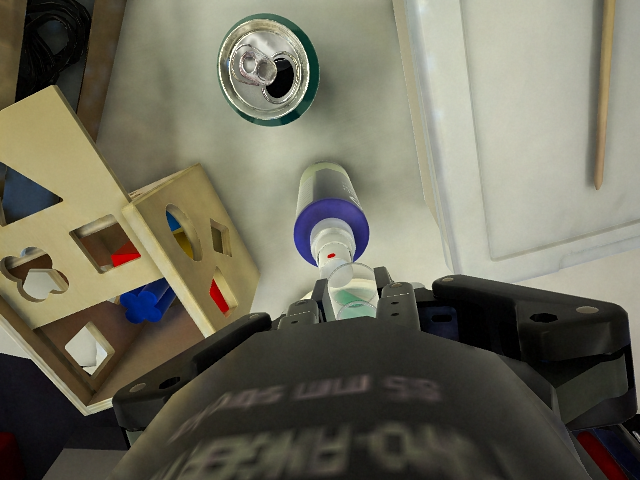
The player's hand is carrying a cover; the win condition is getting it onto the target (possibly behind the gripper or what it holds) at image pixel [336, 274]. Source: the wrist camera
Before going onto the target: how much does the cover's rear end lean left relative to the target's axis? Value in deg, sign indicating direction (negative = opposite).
1
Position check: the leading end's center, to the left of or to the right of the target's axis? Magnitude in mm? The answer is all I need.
Right, 7 mm
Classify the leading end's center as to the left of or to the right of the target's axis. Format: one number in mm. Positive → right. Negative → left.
7
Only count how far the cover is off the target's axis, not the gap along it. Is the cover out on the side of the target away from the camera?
Yes
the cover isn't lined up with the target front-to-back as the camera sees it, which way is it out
back, away from the camera
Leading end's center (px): [353, 285]
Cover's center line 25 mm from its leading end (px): [357, 312]
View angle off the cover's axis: 29 degrees
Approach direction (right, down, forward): [-0.02, -0.39, 0.92]
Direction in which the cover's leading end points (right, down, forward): [0.01, -0.36, 0.93]
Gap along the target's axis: 7 mm
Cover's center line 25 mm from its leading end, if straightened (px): [358, 313]
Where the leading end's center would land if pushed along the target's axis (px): [351, 278]
